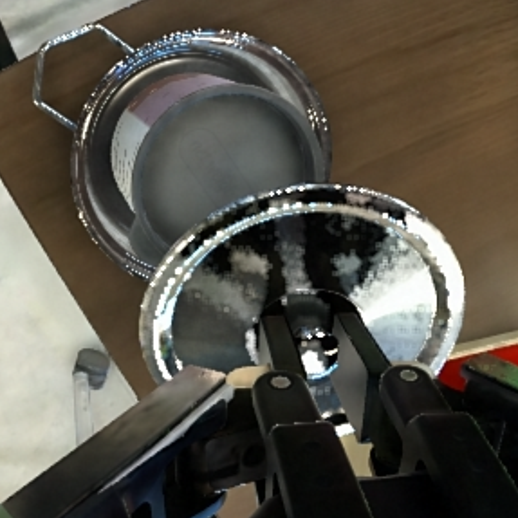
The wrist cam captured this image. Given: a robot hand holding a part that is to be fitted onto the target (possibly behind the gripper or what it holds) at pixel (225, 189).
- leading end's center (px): [305, 329]
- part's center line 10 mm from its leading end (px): [311, 352]
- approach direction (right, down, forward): [-0.25, -0.48, 0.84]
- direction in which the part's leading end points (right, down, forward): [-0.01, -0.66, 0.75]
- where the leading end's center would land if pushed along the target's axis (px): [263, 281]
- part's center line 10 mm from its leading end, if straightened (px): [319, 345]

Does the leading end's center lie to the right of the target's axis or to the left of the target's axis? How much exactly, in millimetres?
right, 14.7 mm

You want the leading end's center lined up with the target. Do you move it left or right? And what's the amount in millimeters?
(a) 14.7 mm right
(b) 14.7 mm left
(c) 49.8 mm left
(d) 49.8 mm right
b

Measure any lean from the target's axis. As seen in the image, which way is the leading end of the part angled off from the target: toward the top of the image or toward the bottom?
top

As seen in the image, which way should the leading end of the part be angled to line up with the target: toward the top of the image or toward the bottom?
bottom

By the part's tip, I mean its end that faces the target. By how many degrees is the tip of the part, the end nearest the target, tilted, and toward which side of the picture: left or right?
14° to the right

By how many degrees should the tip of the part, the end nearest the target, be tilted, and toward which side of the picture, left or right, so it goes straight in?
14° to the left

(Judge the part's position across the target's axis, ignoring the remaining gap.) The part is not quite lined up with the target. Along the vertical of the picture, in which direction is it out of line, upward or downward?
Downward

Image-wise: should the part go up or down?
Up
